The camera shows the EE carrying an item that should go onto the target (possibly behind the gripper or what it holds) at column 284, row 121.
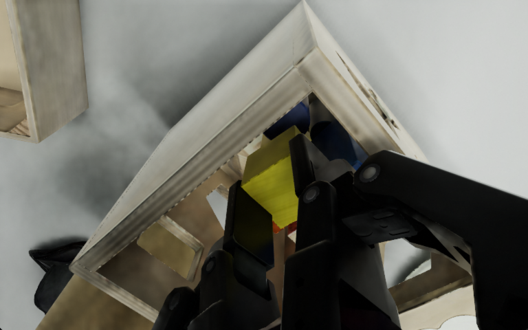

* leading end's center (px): (287, 161)
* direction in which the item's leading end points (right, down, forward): [0.06, -0.49, 0.87]
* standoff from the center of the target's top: 27 mm
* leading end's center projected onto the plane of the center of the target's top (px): (288, 138)

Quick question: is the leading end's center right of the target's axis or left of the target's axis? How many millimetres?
right, 3 mm

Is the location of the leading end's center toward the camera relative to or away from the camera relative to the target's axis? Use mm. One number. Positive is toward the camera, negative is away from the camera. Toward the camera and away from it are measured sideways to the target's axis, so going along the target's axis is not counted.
-10

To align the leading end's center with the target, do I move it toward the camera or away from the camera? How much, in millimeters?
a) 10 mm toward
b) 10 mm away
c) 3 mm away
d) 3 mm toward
a

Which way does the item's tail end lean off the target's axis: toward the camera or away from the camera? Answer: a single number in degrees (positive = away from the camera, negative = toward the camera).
-2
